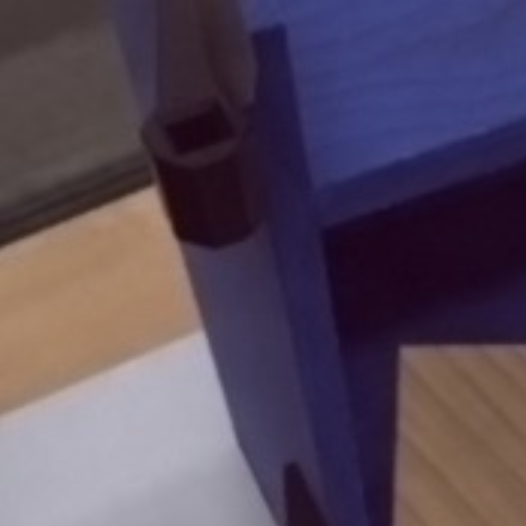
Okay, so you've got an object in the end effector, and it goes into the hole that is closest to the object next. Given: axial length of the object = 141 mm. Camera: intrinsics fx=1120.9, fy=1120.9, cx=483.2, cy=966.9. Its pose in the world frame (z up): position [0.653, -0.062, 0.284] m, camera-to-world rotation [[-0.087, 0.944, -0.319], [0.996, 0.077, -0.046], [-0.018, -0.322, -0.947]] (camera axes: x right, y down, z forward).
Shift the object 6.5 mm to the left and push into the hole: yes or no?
No. Swing the object's back end 3 deg to the right and 7 deg further from the camera, pivoting on its bottom. Then make that move, and push it straight in.

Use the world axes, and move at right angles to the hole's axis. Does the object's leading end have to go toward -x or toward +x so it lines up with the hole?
+x

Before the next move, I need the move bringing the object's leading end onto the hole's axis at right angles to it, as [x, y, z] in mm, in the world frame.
[1.8, -6.3, 0.0]

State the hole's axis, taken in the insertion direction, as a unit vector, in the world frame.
[0.00, 0.00, -1.00]

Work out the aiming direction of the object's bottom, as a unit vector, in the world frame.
[-0.13, 0.01, -0.99]
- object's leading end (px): (240, 99)
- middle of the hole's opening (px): (195, 126)
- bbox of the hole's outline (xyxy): [159, 99, 232, 153]
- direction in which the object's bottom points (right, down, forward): [0.03, 0.20, 0.98]
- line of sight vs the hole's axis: 57 deg
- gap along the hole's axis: 2.4 mm
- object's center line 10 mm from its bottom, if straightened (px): (222, 13)
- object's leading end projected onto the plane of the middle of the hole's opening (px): (244, 118)
